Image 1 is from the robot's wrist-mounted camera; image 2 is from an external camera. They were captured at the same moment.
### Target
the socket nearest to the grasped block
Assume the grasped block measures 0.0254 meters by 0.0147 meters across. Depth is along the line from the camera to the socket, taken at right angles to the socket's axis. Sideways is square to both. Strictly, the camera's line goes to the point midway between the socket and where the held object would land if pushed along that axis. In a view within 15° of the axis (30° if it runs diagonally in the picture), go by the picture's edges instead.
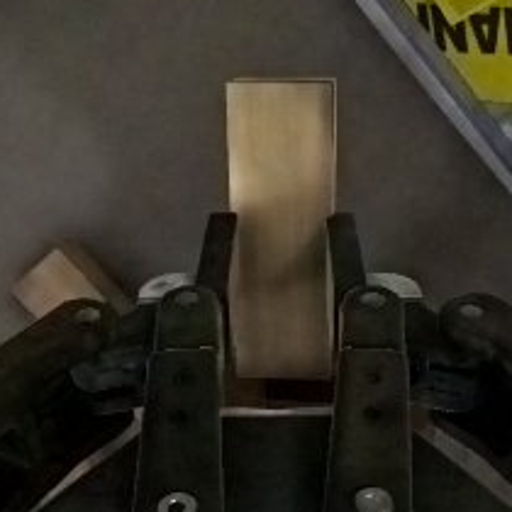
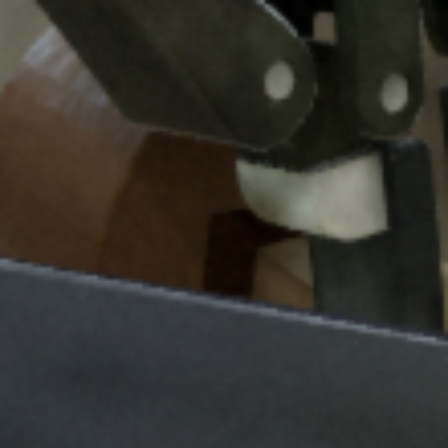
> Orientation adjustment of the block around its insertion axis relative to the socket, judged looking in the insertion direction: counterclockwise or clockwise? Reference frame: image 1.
clockwise
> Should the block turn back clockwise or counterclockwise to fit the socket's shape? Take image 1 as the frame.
clockwise
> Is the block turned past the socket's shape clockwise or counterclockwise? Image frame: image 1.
counterclockwise
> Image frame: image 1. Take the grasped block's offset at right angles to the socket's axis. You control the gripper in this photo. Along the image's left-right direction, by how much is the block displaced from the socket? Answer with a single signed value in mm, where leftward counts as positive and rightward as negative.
+6.2 mm
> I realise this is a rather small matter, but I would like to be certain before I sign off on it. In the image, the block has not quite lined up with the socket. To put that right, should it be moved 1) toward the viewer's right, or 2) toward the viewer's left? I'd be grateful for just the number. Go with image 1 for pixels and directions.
1
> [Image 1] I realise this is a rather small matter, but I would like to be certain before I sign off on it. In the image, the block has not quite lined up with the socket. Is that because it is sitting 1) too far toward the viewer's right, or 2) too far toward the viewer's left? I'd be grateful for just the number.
2
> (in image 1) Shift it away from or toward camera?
Toward
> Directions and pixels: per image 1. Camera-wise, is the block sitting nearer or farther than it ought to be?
farther
